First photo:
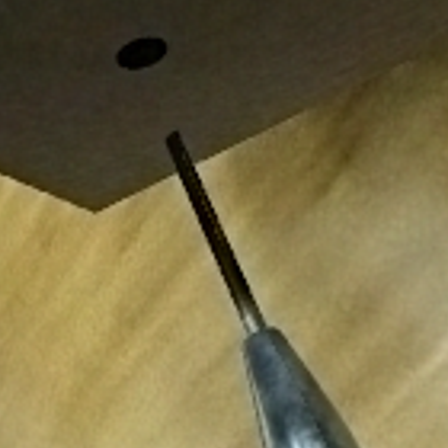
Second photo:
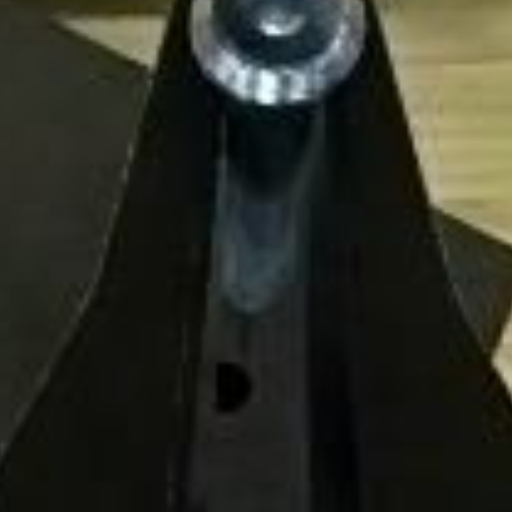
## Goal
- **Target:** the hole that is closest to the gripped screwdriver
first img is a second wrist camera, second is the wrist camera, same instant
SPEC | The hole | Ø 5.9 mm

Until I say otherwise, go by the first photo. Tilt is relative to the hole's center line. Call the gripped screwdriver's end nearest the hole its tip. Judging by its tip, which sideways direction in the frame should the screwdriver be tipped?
Right
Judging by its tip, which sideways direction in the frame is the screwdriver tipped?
Left
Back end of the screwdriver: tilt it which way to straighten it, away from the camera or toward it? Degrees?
Away from the camera, 12°
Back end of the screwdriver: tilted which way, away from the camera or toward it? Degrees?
Toward the camera, 12°
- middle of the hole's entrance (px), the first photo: (142, 53)
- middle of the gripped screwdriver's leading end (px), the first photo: (171, 135)
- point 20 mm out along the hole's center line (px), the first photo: (194, 211)
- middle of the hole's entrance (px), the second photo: (225, 386)
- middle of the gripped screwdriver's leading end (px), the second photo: (243, 355)
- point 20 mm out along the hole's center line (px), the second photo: (266, 325)
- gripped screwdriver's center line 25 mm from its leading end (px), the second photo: (250, 292)
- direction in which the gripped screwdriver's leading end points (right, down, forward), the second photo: [0.03, 0.23, 0.97]
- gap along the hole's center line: 11.2 mm
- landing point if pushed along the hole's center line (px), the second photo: (222, 388)
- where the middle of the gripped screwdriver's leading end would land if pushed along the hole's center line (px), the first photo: (142, 51)
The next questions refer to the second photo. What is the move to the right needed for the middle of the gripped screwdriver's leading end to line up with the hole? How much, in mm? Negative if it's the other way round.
0.4
